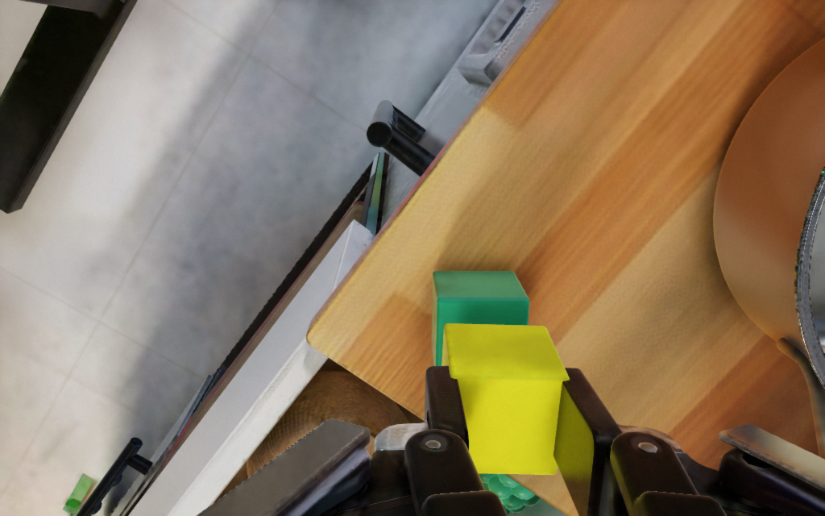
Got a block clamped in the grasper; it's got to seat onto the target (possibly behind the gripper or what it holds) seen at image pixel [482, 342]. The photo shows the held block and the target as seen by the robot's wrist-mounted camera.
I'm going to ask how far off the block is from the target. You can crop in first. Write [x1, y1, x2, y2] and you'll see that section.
[380, 210, 620, 450]
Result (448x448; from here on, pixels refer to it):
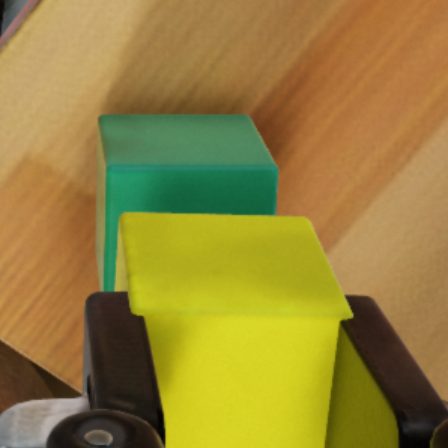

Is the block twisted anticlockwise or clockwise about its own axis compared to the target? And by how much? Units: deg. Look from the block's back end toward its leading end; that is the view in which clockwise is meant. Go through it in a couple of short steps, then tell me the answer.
Across its leading end, its midline runs from [113, 293] to [299, 297]
Matched to the target, that would run from [113, 295] to [300, 295]
So it's rolled about 1° clockwise
So: Clockwise, 1 degree

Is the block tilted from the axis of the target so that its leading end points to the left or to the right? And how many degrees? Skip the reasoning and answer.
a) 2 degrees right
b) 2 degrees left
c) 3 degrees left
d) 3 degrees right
a

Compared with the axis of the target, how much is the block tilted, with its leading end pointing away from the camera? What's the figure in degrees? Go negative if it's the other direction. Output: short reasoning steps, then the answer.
If it were straight, the block would be seen about 28° from end-on
It's seen about 31° from end-on
Its back end leans 31 - 28 = 3° further from the camera, so its leading end points nearer to the camera
So: -3
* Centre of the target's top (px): [190, 246]
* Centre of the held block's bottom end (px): [207, 295]
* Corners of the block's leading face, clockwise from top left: [118, 209], [309, 214], [290, 377], [109, 373]
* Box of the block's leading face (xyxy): [109, 209, 309, 377]
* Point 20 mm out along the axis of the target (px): [206, 300]
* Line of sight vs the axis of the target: 26 degrees
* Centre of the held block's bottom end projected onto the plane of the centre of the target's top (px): [192, 247]
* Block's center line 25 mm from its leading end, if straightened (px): [232, 379]
